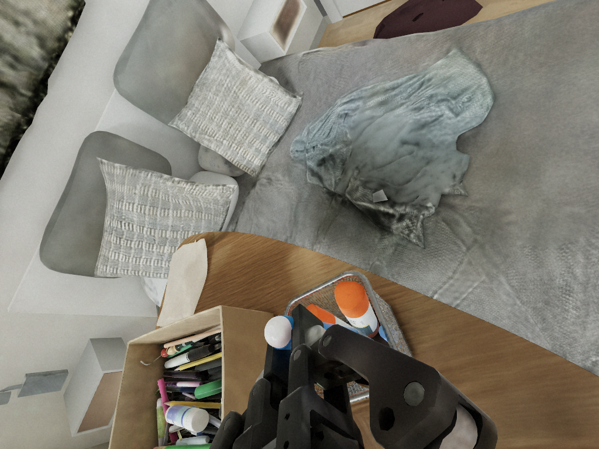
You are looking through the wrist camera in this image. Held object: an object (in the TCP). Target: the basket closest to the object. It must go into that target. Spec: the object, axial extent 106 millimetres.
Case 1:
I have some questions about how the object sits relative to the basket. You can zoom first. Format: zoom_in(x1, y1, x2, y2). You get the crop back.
zoom_in(250, 169, 530, 449)
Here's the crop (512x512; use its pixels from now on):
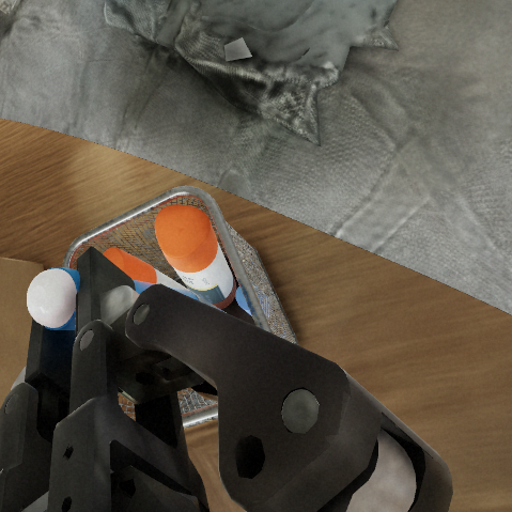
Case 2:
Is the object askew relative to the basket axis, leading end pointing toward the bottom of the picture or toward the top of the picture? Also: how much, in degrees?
0.6° down
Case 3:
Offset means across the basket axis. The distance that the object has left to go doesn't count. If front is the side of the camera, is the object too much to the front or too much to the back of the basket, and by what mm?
Too much to the front, 17.1 mm.
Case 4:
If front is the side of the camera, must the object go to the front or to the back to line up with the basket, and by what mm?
To the back, 17.1 mm.
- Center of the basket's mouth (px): (153, 307)
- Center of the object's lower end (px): (184, 309)
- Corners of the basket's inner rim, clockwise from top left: (62, 252), (197, 183), (282, 384), (105, 440)
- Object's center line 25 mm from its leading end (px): (159, 306)
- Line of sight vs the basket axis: 27.5°
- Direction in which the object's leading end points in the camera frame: [0.56, 0.36, 0.75]
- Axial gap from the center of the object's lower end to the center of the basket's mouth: 2.7 mm
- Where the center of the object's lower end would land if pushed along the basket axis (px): (186, 309)
